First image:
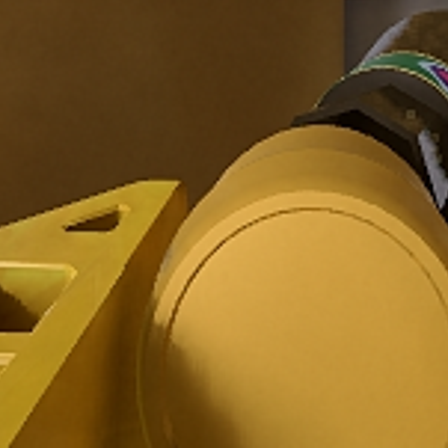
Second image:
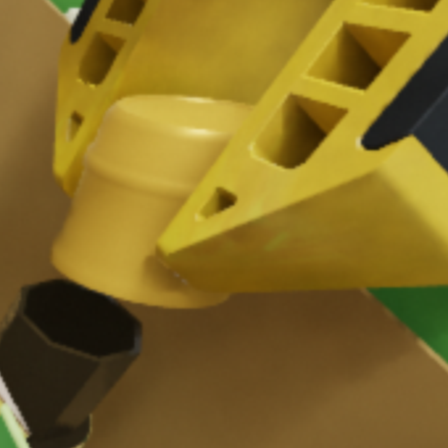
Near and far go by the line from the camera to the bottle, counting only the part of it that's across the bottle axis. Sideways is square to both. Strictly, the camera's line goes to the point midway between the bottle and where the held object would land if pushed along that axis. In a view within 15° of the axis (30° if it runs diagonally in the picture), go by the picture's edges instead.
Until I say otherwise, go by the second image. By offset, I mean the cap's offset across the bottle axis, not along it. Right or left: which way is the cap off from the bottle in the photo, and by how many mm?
Right, 3.7 mm
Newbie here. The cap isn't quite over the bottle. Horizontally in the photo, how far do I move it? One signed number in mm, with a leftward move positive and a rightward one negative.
+3.7 mm
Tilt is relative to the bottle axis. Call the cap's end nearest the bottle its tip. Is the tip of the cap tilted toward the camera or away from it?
toward
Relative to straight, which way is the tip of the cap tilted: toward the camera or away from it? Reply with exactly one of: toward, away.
toward
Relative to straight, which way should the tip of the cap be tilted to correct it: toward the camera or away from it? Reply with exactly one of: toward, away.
away
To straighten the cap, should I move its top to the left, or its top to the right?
Top to the right
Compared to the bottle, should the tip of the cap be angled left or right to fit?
Left.
